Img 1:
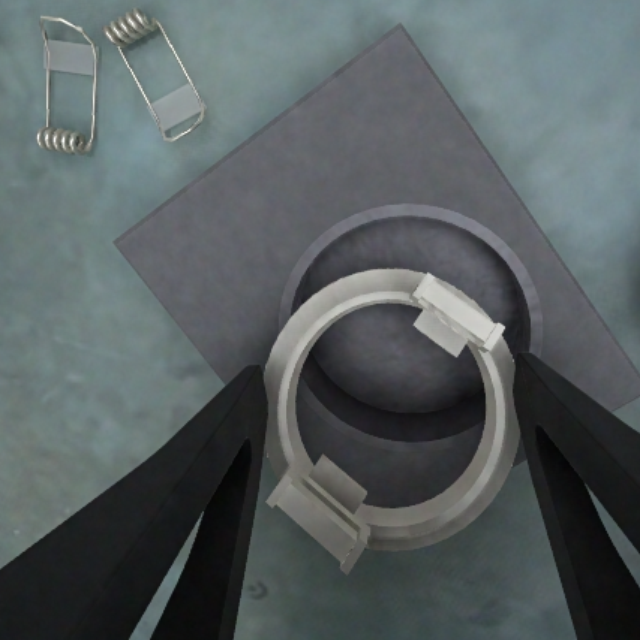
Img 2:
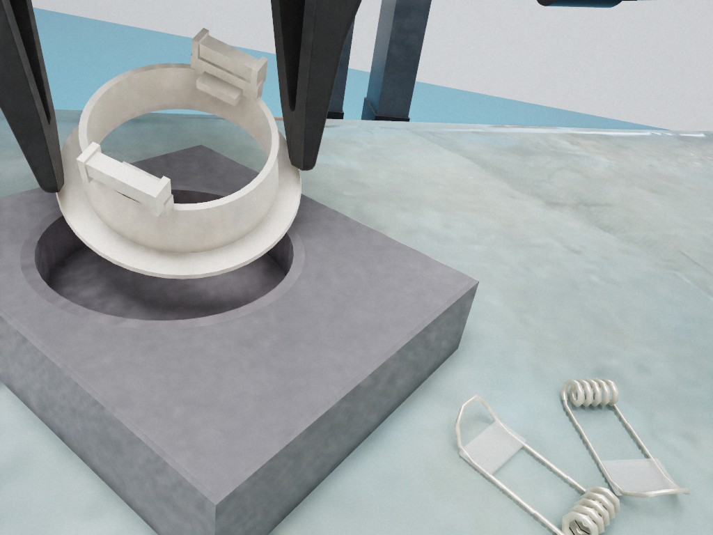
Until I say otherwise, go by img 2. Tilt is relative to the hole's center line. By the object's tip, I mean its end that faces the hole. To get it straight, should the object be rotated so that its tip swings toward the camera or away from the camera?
Toward the camera
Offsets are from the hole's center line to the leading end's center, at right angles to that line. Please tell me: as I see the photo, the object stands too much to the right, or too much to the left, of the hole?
Too much to the right
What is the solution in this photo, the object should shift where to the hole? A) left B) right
A
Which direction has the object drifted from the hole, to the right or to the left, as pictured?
It has drifted to the right.
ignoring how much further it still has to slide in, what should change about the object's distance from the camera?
make it closer
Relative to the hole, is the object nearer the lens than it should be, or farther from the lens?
Farther
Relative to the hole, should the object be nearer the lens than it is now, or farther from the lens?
Nearer
